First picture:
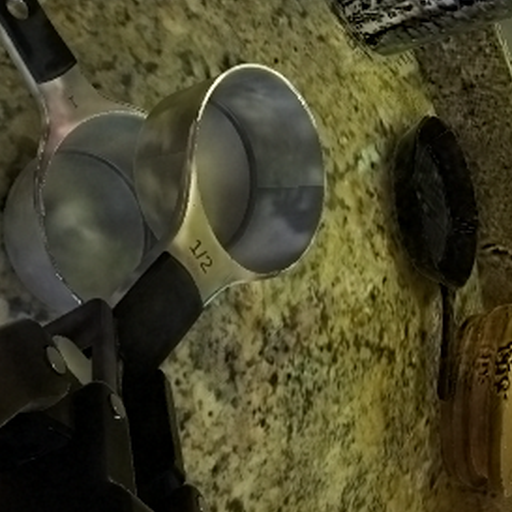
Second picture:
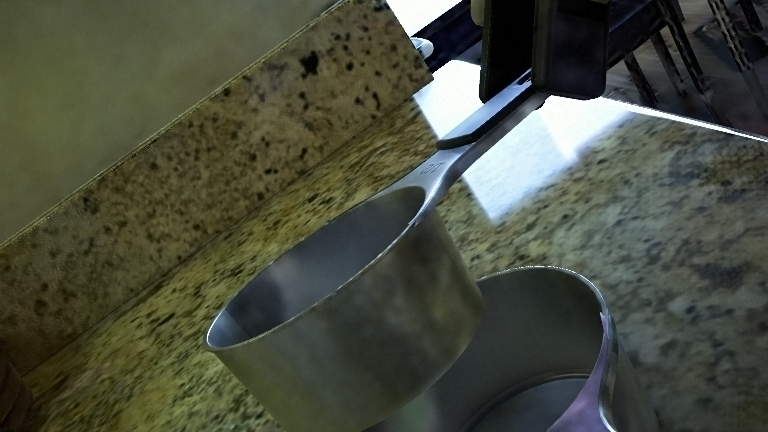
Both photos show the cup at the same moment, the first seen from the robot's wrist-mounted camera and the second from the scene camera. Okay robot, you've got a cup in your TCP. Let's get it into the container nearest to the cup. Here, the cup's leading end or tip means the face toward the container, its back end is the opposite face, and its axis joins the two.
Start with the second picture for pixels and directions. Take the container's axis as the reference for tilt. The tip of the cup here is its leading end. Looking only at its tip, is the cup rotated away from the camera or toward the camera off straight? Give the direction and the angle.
Toward the camera, 8°
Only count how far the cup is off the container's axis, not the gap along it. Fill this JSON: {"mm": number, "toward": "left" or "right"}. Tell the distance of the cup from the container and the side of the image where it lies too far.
{"mm": 18, "toward": "left"}
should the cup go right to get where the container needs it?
yes
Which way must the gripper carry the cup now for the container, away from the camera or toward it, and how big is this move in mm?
Away from the camera, 5 mm.
